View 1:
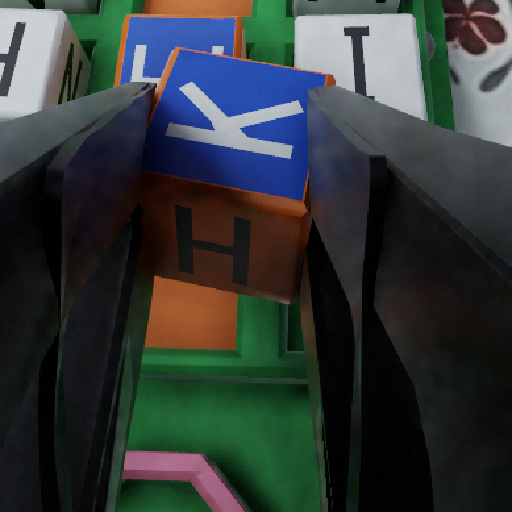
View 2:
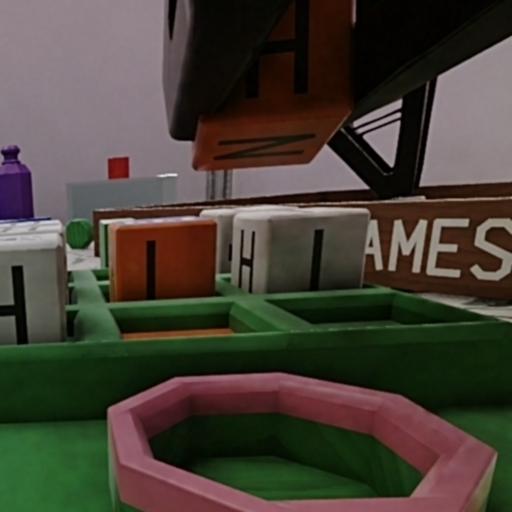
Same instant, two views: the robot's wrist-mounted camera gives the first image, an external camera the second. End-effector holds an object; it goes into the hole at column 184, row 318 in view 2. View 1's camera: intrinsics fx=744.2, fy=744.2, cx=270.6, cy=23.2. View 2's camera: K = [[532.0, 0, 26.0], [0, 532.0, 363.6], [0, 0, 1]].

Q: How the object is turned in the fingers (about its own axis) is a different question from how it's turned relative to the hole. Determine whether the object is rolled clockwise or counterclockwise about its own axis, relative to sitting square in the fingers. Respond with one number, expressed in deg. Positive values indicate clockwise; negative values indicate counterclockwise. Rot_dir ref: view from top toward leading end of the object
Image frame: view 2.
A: 12
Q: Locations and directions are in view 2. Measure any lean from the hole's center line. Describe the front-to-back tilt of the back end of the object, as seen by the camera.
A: Leaning away from the camera
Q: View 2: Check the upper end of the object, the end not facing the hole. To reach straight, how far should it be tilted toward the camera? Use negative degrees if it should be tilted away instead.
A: 17°
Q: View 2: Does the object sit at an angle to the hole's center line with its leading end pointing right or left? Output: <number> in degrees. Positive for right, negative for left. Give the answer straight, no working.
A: 1
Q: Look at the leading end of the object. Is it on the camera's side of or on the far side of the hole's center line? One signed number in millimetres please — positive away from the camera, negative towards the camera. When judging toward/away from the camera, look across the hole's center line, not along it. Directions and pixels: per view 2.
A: 4
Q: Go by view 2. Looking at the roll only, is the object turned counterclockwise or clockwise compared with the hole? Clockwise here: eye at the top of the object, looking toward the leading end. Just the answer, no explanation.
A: Clockwise
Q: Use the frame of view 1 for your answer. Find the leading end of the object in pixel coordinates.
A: (232, 219)
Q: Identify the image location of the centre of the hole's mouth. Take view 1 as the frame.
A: (169, 271)
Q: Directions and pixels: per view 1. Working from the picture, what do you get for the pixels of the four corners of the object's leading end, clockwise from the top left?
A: (178, 144), (321, 171), (297, 310), (131, 275)
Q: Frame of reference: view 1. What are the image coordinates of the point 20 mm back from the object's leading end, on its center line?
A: (235, 118)
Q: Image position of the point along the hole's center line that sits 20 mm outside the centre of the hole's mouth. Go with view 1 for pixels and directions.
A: (149, 239)
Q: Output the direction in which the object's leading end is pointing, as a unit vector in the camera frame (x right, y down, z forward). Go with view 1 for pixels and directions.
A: [-0.05, 0.73, 0.68]
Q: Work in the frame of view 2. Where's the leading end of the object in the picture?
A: (261, 147)
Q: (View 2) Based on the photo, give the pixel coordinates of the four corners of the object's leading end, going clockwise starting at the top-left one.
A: (199, 126), (356, 112), (313, 165), (190, 174)
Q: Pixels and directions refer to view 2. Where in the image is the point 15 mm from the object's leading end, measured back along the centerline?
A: (263, 51)
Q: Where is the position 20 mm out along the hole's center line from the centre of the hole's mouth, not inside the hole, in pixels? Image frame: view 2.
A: (186, 195)
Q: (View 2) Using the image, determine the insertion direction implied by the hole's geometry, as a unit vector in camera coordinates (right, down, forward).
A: [0.07, 0.95, 0.29]
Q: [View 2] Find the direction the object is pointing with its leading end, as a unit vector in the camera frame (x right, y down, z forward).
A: [-0.01, 1.00, 0.01]
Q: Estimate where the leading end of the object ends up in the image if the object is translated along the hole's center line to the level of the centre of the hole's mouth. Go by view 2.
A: (252, 313)
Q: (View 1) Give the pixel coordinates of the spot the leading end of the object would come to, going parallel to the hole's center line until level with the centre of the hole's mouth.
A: (243, 266)
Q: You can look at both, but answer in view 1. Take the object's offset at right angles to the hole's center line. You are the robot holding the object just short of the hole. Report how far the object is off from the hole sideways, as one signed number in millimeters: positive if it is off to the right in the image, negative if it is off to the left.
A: +12 mm
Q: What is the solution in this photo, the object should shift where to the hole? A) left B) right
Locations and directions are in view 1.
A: A
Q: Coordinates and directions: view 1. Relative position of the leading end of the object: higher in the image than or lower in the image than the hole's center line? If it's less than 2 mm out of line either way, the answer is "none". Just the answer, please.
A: none
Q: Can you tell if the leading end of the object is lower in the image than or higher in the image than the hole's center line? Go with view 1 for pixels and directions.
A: Higher
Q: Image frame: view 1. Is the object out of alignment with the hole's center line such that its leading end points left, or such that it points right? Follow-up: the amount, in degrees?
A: Left, 4 degrees
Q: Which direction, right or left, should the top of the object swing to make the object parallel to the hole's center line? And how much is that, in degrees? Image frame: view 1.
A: Left, 4 degrees
